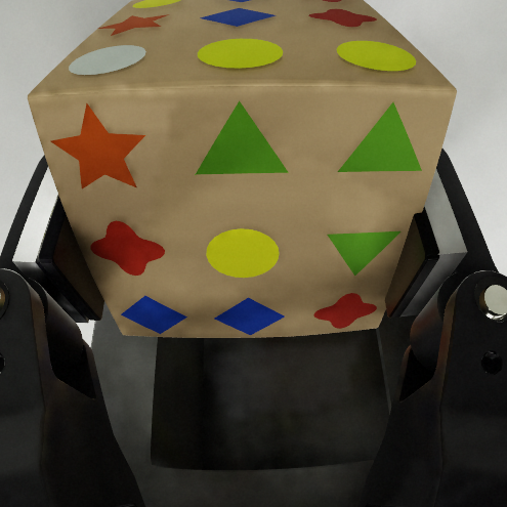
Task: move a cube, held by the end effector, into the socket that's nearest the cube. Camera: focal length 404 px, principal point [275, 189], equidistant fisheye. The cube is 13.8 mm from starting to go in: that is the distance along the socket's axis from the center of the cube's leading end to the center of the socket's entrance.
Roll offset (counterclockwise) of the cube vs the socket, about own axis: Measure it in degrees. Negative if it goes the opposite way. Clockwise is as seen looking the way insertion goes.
2.0
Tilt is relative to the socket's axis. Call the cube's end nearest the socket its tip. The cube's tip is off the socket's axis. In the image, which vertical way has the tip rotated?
Down
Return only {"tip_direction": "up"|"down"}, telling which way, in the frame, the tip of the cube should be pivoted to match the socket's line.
{"tip_direction": "up"}
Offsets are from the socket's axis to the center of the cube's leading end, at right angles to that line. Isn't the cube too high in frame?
Yes
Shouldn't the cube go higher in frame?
No
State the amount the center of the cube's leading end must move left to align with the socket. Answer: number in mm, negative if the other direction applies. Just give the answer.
1.2
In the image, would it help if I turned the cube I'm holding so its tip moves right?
Yes
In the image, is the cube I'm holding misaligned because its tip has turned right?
No
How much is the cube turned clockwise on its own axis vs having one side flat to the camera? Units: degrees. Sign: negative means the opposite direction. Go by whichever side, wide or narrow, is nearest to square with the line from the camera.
2.3
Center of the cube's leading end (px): [251, 244]
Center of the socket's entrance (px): [260, 351]
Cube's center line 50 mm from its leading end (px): [237, 42]
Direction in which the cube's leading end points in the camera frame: [0.01, 0.78, 0.63]
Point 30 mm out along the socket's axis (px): [214, 303]
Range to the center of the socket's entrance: 10.2 cm
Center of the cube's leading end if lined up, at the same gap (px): [242, 333]
